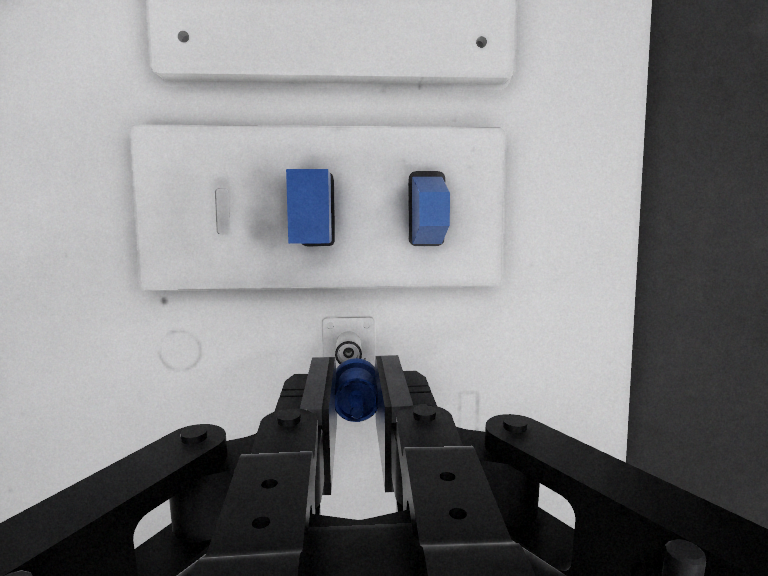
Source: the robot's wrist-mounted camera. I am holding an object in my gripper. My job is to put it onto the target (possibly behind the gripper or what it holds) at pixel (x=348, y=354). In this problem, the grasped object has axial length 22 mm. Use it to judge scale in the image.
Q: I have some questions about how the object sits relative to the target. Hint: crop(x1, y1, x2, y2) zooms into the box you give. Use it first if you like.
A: crop(290, 330, 420, 460)
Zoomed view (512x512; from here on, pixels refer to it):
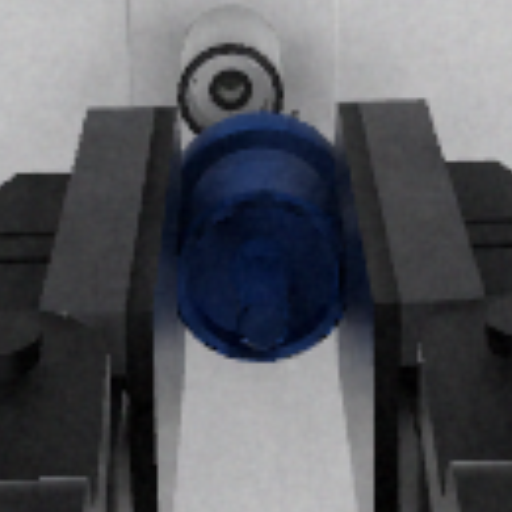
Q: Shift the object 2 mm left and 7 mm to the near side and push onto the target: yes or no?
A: No. Swing the object's back end 6° to the near side, pivoting on its leading end. Then make that move, and push it straight on.
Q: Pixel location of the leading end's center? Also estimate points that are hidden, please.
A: (259, 195)
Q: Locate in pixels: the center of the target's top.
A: (230, 96)
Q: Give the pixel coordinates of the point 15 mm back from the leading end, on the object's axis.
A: (260, 279)
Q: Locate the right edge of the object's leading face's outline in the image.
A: (351, 193)
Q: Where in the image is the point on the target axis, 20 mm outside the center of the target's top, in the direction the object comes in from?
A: (229, 168)
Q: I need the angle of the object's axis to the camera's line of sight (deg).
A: 23°
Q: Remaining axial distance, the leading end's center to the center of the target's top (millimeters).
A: Unclear when looking along the axis: about 0 to 9 mm. A look from the side would help.
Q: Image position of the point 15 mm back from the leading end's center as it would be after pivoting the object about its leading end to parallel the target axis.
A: (261, 259)
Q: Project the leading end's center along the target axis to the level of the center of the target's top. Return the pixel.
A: (259, 183)
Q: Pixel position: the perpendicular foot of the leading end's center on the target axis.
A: (230, 107)
